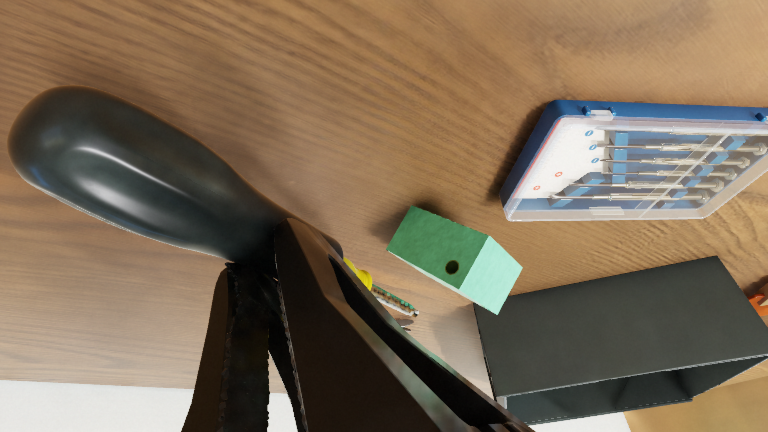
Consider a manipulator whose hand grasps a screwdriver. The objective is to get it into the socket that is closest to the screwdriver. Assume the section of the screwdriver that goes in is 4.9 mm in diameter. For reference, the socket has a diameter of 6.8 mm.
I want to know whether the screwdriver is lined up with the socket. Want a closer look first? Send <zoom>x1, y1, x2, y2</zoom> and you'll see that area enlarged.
<zoom>300, 210, 510, 420</zoom>
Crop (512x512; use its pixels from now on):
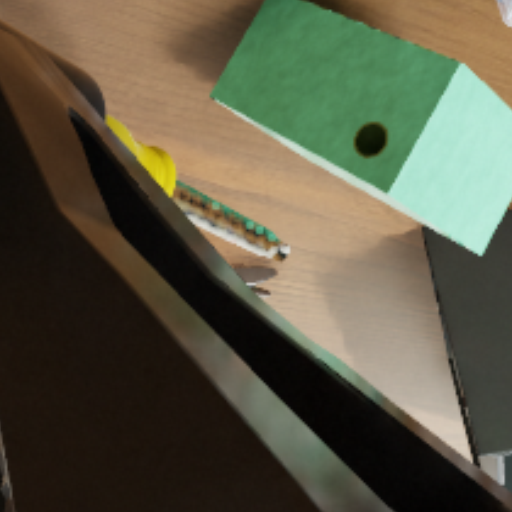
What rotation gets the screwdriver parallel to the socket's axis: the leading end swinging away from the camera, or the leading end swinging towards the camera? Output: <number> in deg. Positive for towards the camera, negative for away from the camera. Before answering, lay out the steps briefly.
If it were straight, the screwdriver would be seen about 35° from end-on
It's seen about 28° from end-on
Its rear end leans 35 - 28 = 7° towards the camera, so its leading end points away from the camera
=> 7
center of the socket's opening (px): (370, 139)
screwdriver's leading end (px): (286, 253)
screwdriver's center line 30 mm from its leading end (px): (206, 212)
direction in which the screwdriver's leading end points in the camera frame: [0.49, 0.40, 0.77]
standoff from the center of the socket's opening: 17.4 mm
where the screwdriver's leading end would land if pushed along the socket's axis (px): (334, 276)
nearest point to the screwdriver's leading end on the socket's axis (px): (328, 108)
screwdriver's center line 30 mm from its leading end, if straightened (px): (188, 205)
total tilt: 7°
